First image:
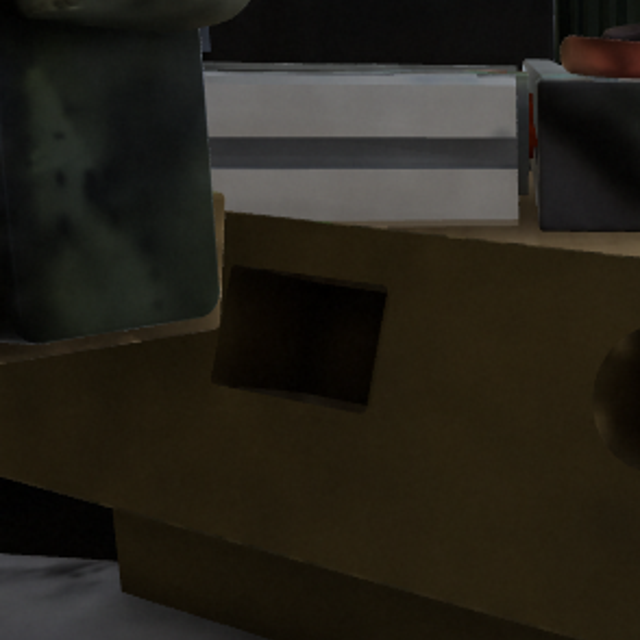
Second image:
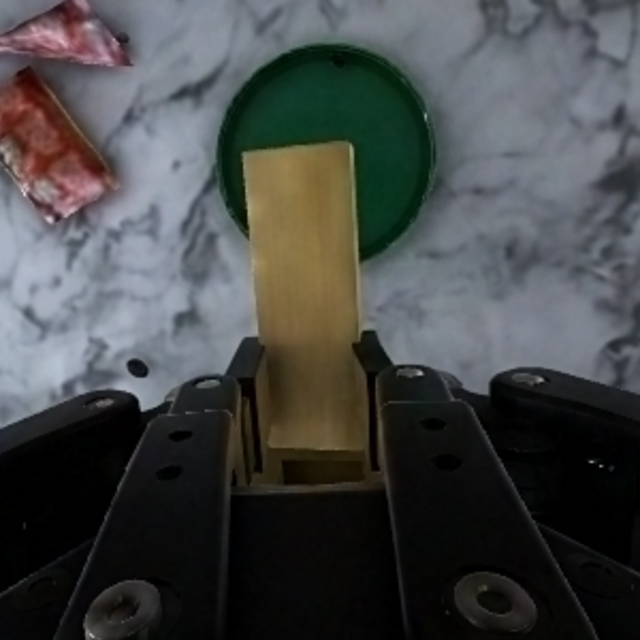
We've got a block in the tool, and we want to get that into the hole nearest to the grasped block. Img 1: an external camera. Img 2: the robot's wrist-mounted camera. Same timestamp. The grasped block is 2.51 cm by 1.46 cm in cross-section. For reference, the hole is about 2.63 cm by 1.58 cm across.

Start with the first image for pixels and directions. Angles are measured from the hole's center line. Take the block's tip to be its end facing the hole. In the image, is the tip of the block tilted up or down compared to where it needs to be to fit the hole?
up

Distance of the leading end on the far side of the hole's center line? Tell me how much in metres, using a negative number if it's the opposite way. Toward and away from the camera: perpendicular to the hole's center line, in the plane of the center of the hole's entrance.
0.0016

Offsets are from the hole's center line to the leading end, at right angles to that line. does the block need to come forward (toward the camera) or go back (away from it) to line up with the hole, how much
forward, 1.6 mm

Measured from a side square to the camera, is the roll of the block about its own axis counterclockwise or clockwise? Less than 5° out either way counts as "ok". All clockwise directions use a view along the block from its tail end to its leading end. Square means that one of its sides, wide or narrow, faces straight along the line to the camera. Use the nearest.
clockwise

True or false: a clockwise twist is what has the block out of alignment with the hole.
True

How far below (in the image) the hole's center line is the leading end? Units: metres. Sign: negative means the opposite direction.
-0.0076

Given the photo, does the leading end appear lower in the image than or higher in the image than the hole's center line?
higher
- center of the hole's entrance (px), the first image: [295, 336]
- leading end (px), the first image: [141, 241]
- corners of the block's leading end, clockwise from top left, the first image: [65, 157], [228, 192], [222, 330], [62, 285]
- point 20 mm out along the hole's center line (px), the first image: [163, 316]
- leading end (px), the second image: [319, 436]
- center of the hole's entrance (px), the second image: [320, 479]
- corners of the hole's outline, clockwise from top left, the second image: [281, 459], [363, 460], [364, 501], [274, 498]
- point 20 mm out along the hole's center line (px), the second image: [316, 427]
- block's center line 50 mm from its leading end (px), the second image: [306, 253]
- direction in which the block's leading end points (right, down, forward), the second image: [0.08, 0.98, 0.19]
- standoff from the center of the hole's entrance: 0.0234 m
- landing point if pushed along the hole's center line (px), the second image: [324, 499]
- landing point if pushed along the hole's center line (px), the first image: [298, 275]
